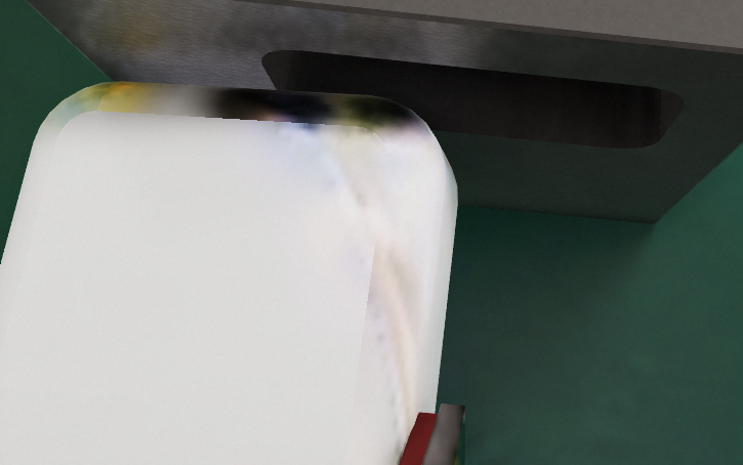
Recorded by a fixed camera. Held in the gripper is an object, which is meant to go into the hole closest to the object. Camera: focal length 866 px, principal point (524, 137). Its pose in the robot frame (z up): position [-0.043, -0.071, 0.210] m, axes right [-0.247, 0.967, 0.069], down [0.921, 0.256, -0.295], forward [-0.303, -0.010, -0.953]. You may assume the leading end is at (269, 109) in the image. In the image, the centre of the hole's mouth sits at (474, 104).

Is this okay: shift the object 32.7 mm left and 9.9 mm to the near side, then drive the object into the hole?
Not yet. That move goes the wrong way. Roll the object 8 degrees clockwise, as seen from its back end. Shift the object 32.7 mm right and 9.9 mm to the near side. Then slide it straight in.

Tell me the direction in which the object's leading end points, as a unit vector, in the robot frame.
[-0.99, -0.17, 0.00]

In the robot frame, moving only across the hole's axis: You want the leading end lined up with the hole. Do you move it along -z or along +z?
+z

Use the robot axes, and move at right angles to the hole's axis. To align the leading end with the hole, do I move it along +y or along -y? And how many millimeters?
+y, 33.3 mm

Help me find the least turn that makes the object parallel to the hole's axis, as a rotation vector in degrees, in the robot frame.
[0, 0, 0]
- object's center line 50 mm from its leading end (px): (210, 425)
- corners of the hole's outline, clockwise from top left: (250, 45), (696, 91), (650, 152), (291, 115)
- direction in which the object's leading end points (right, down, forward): [0.08, -0.95, 0.30]
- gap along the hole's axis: 2.6 mm
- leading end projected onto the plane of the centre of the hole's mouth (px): (272, 94)
